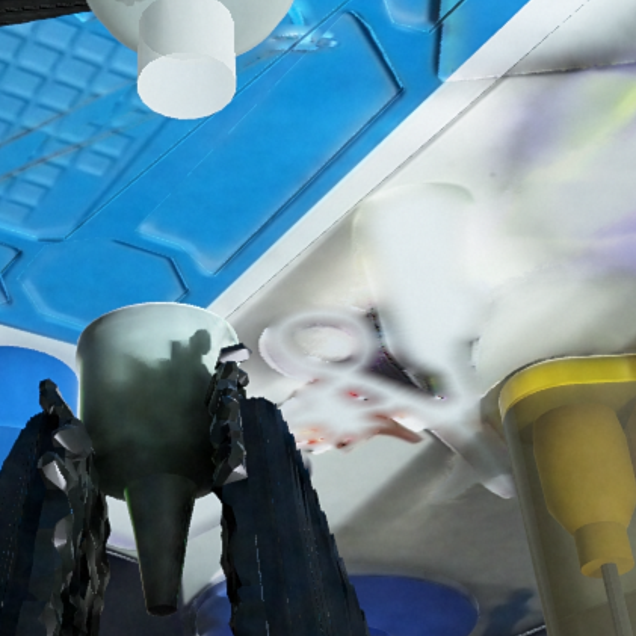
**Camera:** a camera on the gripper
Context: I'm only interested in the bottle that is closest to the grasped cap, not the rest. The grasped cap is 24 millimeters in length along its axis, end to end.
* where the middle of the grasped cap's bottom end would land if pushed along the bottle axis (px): [159, 74]
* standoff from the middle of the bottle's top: 34 mm
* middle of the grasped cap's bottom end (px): [157, 347]
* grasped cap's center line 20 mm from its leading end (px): [162, 562]

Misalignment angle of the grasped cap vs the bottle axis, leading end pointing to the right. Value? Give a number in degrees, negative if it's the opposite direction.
-1

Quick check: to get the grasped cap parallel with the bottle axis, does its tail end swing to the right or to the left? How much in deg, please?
left, 1 degree

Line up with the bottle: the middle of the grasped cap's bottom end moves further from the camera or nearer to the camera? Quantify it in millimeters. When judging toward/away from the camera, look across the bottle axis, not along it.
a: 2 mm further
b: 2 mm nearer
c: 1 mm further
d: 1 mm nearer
a

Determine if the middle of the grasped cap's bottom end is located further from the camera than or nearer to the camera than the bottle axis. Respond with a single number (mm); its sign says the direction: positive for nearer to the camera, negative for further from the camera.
2
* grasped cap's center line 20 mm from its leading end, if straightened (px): [156, 563]
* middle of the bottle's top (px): [186, 86]
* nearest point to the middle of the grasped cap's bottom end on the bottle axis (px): [190, 358]

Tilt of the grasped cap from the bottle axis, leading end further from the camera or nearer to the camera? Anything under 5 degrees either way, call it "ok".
ok

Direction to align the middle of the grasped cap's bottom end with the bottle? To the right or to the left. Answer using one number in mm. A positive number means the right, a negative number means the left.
3
